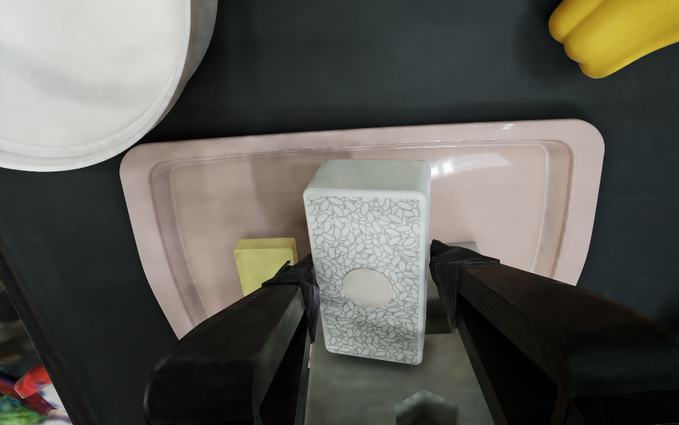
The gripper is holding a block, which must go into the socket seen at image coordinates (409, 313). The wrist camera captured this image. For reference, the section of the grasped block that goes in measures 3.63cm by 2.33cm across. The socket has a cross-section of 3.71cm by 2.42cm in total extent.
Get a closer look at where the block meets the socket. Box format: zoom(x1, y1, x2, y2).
zoom(190, 45, 570, 425)
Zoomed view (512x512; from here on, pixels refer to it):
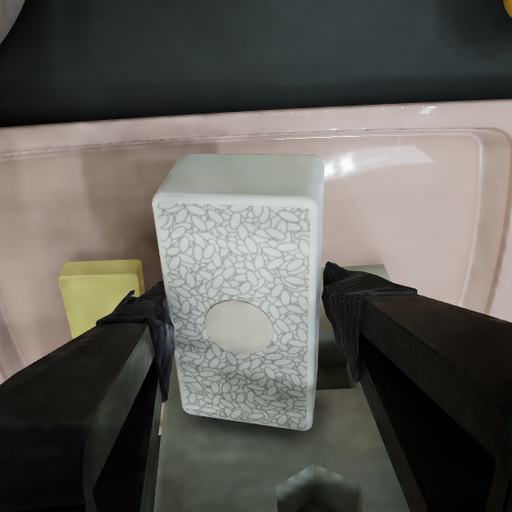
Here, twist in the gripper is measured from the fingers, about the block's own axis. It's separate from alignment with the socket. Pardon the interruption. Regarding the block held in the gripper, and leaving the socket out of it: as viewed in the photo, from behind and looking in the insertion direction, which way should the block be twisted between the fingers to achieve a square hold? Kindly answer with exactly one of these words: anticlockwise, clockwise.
anticlockwise
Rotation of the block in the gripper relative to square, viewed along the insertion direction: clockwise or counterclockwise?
Clockwise
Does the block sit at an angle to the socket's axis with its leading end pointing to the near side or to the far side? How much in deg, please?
0°
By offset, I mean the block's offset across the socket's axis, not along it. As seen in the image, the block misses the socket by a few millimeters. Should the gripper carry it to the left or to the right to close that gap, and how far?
To the right, 13 mm
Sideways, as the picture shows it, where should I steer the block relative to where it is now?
Further right
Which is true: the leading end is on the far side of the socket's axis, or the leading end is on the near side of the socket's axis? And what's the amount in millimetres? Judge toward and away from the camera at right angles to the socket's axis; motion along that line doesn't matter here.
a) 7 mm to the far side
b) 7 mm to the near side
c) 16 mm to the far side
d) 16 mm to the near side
d
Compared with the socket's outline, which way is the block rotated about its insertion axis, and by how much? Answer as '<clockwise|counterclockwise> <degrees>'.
clockwise 13
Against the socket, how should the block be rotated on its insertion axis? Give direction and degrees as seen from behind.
Anticlockwise 13°
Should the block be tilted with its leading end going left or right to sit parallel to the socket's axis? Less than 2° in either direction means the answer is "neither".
neither
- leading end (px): (252, 392)
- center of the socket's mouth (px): (295, 361)
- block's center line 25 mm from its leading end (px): (248, 327)
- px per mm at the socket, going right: 3.2
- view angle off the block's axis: 42°
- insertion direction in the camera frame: [0.09, 0.85, 0.51]
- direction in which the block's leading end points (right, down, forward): [0.09, 0.85, 0.51]
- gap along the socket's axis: 3 mm
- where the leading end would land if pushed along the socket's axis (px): (253, 399)
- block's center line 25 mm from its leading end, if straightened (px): (248, 327)
